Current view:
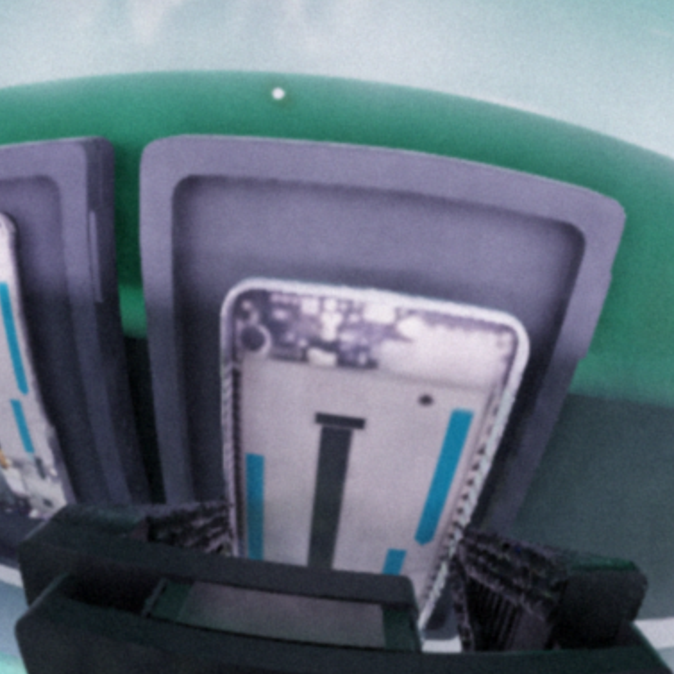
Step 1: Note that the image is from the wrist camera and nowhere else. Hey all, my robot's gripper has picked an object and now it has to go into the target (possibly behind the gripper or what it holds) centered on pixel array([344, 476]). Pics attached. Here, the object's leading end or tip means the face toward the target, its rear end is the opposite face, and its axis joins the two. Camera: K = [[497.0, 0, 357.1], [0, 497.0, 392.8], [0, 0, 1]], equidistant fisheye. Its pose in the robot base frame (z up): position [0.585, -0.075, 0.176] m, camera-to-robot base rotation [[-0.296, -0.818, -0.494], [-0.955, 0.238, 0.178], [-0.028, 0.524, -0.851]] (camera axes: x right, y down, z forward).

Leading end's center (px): (344, 525)
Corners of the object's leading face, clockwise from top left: (229, 269), (530, 312), (406, 651), (242, 632)
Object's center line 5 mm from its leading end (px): (343, 536)
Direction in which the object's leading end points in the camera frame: [0.04, -0.53, 0.85]
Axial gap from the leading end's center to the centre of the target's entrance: 39 mm
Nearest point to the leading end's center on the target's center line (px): (339, 549)
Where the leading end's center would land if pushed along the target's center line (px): (349, 453)
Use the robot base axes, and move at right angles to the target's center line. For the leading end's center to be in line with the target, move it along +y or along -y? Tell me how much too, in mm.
+y, 5 mm
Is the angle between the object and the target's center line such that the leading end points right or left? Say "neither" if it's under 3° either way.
neither
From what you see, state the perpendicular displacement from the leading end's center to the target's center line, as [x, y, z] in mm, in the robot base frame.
[-11.3, 5.5, 0.0]
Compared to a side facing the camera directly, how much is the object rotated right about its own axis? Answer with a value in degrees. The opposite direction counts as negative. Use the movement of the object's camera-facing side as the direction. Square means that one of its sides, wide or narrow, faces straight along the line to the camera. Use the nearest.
3
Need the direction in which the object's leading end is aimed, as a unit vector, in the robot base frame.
[0.00, -0.02, -1.00]
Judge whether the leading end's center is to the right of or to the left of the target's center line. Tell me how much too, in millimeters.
Right, 1 mm
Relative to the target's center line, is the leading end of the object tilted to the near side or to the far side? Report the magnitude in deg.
0°
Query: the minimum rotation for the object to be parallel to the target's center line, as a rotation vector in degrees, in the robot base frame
[1, 0, 0]
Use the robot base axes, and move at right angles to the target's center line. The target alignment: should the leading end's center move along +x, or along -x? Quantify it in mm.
-x, 11 mm
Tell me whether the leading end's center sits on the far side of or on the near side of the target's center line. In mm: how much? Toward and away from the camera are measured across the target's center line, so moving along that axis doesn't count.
Near side, 12 mm
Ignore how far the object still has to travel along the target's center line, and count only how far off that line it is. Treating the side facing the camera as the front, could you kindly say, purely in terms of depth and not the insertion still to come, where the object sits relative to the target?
In front of it
